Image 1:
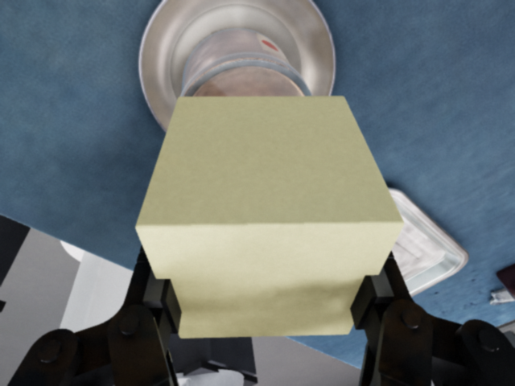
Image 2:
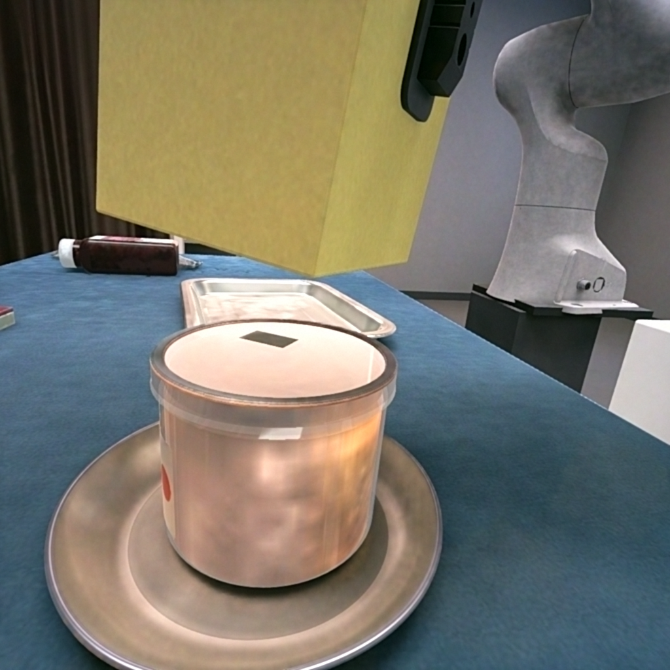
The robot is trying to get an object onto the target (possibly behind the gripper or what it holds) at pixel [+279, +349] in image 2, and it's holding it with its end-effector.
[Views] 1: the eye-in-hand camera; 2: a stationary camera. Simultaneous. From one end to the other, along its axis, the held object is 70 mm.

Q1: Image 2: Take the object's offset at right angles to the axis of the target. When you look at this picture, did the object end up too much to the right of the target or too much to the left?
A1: left

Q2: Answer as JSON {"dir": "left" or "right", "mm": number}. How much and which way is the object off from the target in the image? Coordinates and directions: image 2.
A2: {"dir": "left", "mm": 3.5}

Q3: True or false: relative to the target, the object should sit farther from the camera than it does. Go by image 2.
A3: True

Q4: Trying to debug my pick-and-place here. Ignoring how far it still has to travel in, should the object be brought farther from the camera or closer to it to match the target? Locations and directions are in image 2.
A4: Farther

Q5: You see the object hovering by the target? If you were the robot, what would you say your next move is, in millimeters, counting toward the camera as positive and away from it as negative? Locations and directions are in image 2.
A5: -3.1 mm

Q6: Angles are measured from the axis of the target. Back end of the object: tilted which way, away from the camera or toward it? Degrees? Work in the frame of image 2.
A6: Toward the camera, 2°

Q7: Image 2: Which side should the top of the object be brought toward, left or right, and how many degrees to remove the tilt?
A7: Left, 7°
